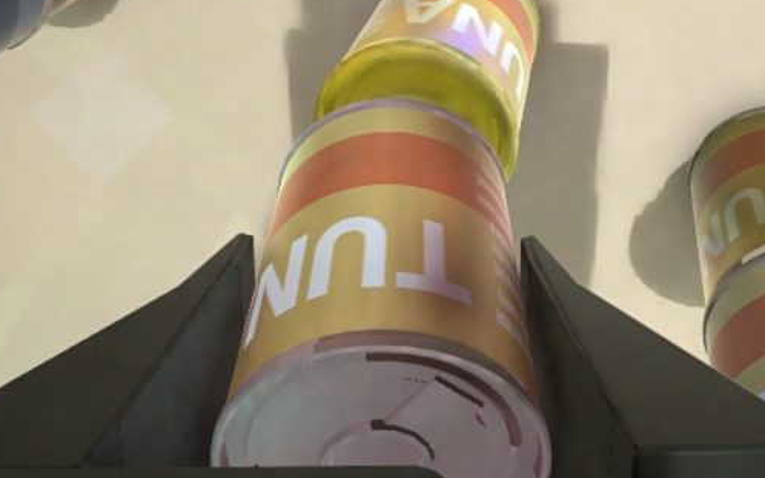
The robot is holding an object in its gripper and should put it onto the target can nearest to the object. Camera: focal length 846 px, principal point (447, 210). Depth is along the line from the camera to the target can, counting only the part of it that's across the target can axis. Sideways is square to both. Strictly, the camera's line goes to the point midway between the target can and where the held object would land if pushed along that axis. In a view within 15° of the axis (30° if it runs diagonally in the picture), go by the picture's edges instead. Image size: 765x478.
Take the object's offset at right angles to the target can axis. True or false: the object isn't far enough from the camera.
False
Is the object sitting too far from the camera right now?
Yes
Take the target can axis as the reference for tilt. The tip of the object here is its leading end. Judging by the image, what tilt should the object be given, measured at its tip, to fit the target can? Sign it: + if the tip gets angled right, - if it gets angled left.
11.5°
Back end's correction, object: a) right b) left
b
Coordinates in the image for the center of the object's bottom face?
(393, 199)
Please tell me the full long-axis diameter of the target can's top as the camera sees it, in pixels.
209
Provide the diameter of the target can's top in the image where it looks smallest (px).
178
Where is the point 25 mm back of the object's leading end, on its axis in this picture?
(391, 265)
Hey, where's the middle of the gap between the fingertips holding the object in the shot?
(389, 298)
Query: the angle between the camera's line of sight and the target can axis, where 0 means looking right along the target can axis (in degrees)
30.8
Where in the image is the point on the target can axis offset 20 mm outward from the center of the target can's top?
(396, 179)
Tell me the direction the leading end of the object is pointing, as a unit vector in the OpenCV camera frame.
[-0.03, -0.57, 0.82]
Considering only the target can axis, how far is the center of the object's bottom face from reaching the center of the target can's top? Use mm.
24 mm
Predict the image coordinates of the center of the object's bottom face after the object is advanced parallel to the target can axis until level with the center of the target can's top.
(414, 151)
